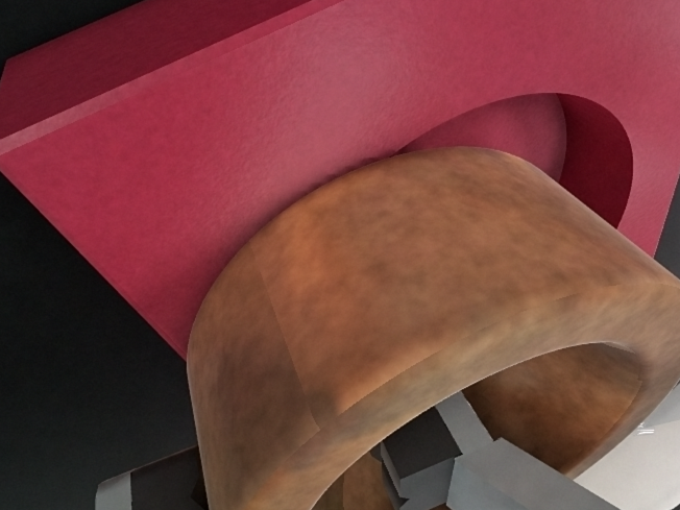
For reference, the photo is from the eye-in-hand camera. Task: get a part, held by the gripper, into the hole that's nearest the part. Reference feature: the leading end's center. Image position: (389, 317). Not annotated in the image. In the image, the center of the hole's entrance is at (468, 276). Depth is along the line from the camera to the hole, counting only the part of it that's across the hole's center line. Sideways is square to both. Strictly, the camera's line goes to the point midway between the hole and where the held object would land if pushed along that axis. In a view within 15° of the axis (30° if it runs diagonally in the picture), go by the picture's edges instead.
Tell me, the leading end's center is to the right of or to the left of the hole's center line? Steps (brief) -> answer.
Leading end at (389, 317), hole at (468, 276)
Gap along the axis ≈ 0.8 mm
Pushed straight in, it lands at (387, 314)
Its miss has a component of 87.8 px to the left
Scale that way ≈ 4.99 px/mm
Offset = 87.8 / 4.99 = 17.6 mm
Answer: Left
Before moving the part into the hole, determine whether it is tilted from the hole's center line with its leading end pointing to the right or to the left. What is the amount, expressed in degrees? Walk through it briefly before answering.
Leading end at (389, 317)
10 mm back along its center line: (413, 358)
If it were straight, that would be at (414, 358)
The difference has a component of 1.0 px to the left
At about 5.47 px/mm, that's 1.0 / 5.47 = 0.2 mm
Its rear end leans asin(0.2 / 10) = 1° that way, so its leading end points to the right
Answer: 1° right
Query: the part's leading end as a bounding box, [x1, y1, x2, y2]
[186, 142, 559, 434]
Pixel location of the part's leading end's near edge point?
(285, 203)
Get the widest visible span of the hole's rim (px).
408
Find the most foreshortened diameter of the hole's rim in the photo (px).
225
